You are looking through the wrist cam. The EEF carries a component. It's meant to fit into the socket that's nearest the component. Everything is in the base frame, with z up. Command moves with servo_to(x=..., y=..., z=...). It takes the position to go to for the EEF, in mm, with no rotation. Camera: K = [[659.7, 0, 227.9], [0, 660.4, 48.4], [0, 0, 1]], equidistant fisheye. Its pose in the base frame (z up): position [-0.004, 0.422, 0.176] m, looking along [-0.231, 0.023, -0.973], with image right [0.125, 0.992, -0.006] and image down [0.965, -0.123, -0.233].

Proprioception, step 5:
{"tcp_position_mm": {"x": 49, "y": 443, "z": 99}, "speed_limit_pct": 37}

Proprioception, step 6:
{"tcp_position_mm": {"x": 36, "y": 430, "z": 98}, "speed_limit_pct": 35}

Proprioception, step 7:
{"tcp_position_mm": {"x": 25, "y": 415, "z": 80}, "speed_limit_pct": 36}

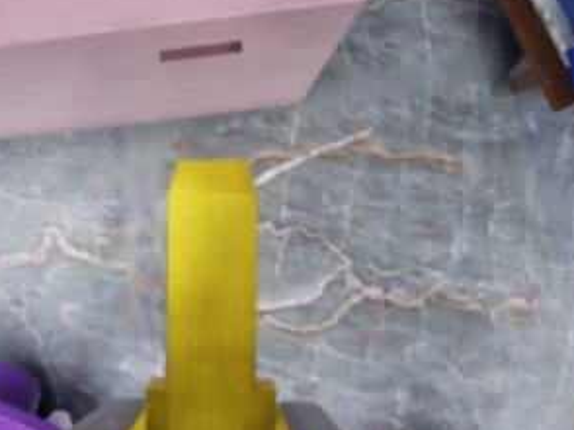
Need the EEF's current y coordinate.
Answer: 415 mm
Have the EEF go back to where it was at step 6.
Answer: servo_to(x=36, y=430, z=98)
